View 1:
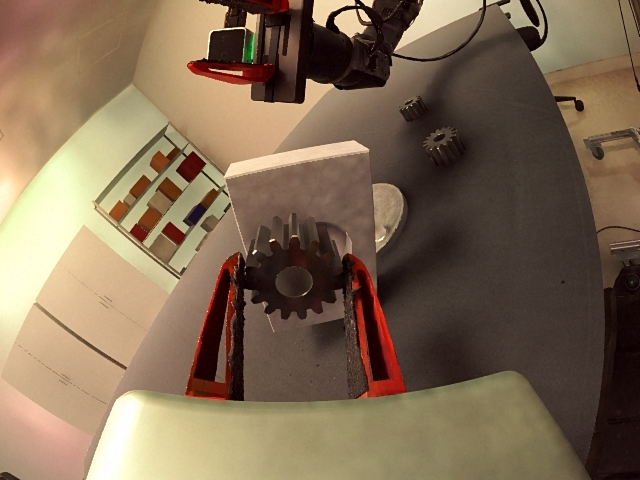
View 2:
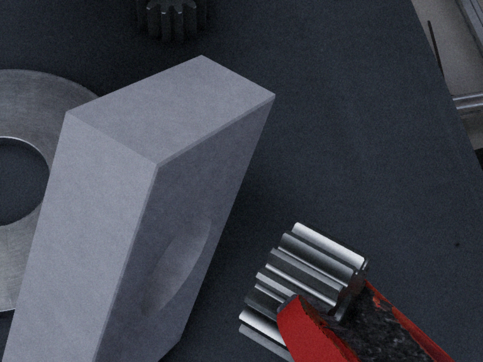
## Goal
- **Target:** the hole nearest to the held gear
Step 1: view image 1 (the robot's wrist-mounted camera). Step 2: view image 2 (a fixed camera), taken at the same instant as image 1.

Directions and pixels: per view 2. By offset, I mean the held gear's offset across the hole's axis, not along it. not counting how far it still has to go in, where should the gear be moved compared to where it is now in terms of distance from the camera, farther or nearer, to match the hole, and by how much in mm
farther, 29 mm

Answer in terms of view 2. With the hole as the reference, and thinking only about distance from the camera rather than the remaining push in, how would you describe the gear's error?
Closer to the camera than the target

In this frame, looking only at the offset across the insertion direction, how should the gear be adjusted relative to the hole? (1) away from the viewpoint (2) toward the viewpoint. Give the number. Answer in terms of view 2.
1

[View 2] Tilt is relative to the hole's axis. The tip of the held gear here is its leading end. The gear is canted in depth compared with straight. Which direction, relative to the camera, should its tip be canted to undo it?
Toward the camera

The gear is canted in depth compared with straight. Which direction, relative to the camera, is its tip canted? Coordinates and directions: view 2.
Away from the camera

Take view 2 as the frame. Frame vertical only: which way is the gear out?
Toward the top

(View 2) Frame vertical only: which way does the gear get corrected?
Toward the bottom

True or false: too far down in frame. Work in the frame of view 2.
False
